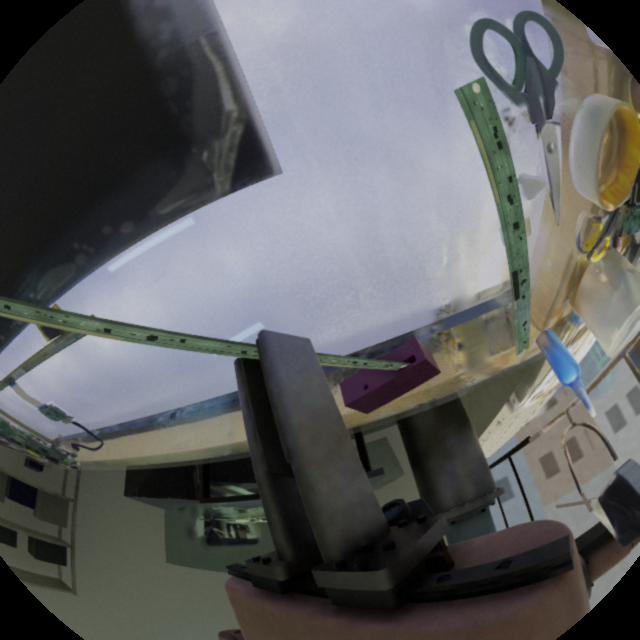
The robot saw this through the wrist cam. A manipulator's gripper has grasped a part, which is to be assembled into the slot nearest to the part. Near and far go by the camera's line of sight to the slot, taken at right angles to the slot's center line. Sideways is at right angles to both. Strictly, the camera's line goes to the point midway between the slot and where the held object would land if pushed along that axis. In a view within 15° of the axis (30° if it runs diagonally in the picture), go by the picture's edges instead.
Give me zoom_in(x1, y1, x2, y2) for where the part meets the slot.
zoom_in(350, 330, 450, 430)
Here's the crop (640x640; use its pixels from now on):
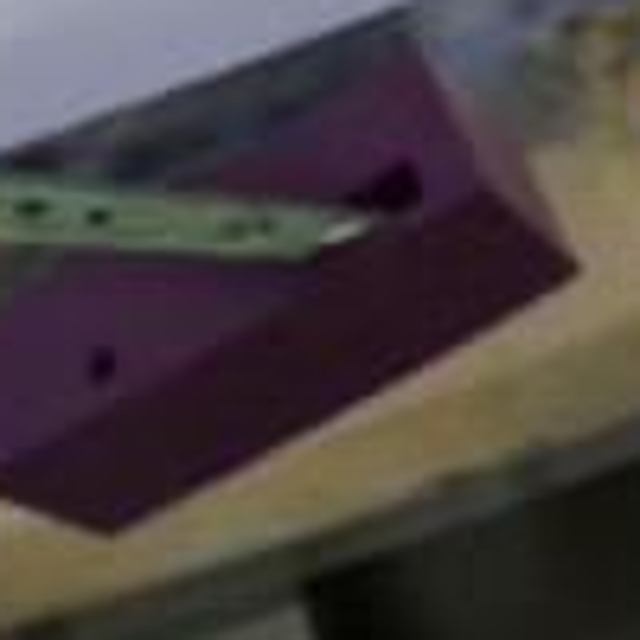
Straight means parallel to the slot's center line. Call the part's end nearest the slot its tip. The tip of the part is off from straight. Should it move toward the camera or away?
toward
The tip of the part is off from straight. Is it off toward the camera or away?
away
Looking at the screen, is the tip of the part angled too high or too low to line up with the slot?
Too high
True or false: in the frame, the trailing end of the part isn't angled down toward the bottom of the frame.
False
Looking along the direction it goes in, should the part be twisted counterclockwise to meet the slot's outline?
Yes.
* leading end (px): (342, 234)
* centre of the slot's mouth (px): (359, 212)
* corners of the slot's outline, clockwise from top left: (293, 228), (409, 156), (426, 195), (309, 267)
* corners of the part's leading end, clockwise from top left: (299, 249), (384, 211), (386, 219), (301, 257)
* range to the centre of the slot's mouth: 21.4 cm
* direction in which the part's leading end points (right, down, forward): [0.71, 0.17, 0.68]
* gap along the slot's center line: 2 mm
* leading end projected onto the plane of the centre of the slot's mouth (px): (351, 241)
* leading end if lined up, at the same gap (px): (350, 205)
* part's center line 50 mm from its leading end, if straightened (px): (116, 72)
